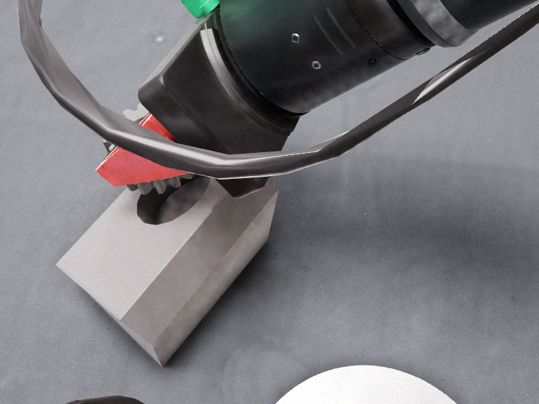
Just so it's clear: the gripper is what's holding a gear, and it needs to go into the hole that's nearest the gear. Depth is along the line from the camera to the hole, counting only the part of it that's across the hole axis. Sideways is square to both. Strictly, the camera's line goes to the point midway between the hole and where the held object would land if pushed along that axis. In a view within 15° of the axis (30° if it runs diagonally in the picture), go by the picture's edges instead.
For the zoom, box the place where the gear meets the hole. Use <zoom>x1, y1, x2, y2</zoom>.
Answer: <zoom>100, 50, 290, 240</zoom>
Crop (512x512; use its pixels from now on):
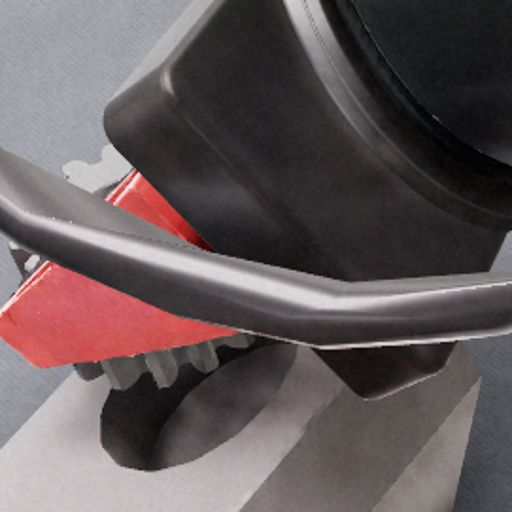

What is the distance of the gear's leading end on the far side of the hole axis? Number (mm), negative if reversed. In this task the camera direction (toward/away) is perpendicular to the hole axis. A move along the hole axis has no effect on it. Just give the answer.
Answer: 11.0

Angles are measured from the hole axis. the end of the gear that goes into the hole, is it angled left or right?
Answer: left

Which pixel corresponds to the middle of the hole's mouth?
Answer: (197, 376)

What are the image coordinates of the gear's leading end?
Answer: (172, 313)

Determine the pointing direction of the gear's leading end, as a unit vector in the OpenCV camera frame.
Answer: [0.19, 0.72, 0.67]

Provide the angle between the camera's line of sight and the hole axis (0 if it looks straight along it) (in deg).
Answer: 57°

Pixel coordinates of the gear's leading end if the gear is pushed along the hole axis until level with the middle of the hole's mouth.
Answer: (193, 338)

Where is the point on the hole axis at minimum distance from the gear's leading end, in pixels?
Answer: (176, 351)

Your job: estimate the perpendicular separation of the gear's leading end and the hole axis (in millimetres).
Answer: 11.7 mm
